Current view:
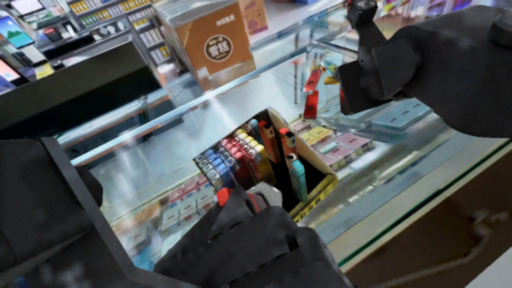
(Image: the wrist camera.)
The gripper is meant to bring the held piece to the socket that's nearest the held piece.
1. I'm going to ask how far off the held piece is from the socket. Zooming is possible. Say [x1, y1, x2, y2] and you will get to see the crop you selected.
[230, 160, 330, 260]
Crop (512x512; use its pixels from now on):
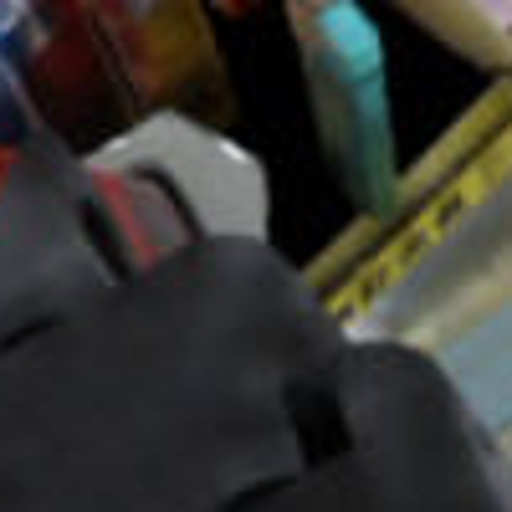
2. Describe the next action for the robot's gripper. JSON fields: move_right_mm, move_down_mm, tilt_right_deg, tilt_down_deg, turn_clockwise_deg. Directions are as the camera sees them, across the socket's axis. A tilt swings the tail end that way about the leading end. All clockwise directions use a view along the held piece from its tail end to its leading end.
{"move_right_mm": 0.0, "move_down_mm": -0.2, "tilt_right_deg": 17, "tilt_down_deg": 10, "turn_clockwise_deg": 0}
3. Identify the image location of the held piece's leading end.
(164, 238)
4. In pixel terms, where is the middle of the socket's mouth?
(165, 232)
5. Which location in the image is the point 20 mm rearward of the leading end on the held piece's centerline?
(130, 235)
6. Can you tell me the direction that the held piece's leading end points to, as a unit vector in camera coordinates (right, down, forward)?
[0.35, 0.30, 0.89]
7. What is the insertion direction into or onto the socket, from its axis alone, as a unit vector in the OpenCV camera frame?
[0.07, 0.14, 0.99]
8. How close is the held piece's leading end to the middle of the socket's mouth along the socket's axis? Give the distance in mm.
Unclear from nearly end-on: probably 0 to 17 mm. A look from the side would settle it.
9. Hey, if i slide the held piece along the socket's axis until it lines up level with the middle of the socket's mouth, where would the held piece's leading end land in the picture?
(165, 233)
